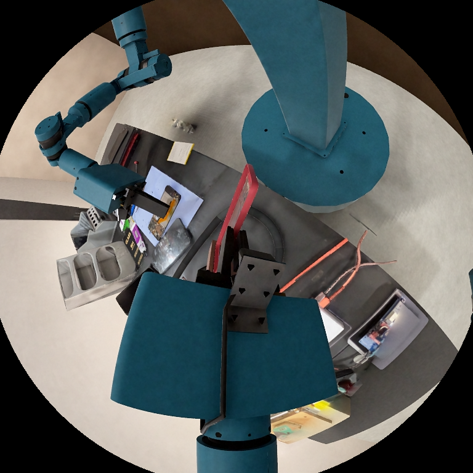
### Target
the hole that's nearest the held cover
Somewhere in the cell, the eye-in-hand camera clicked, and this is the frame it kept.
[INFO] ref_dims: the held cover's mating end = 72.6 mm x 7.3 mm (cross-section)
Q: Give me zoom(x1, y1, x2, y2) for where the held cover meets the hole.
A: zoom(130, 130, 330, 330)
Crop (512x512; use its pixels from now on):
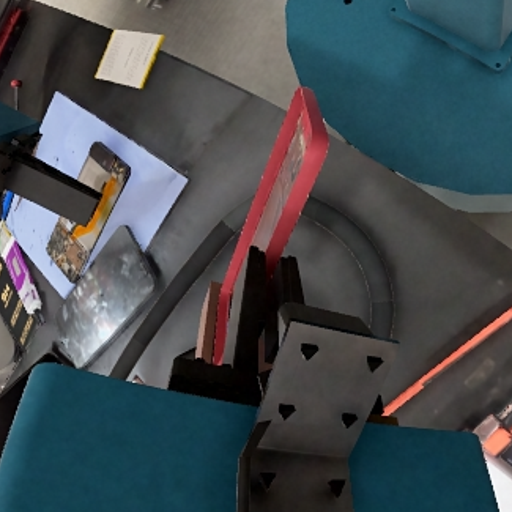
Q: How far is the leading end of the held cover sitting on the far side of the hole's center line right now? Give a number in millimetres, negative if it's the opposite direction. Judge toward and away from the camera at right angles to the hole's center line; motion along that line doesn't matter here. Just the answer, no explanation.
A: +4.2
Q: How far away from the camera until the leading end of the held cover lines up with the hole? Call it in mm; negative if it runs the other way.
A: -4.2
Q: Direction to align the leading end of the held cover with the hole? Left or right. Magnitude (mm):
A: 3.7 mm right
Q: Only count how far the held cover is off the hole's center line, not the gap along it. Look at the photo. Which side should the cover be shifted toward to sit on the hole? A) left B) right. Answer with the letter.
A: B
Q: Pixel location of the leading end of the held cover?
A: (221, 335)
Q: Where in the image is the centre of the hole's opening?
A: (220, 352)
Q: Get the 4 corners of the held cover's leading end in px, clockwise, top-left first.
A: (218, 298), (229, 300), (223, 378), (211, 375)
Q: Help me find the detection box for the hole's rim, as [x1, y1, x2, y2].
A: [207, 307, 231, 404]
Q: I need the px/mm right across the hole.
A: 1.6
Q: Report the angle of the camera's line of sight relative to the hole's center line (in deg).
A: 39
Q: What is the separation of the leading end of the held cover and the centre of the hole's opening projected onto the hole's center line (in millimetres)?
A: 10.4
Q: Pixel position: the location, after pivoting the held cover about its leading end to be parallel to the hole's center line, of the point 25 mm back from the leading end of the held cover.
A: (231, 308)
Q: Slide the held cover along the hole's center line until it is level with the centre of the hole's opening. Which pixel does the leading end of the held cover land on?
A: (217, 345)
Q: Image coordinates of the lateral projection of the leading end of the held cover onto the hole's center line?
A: (224, 342)
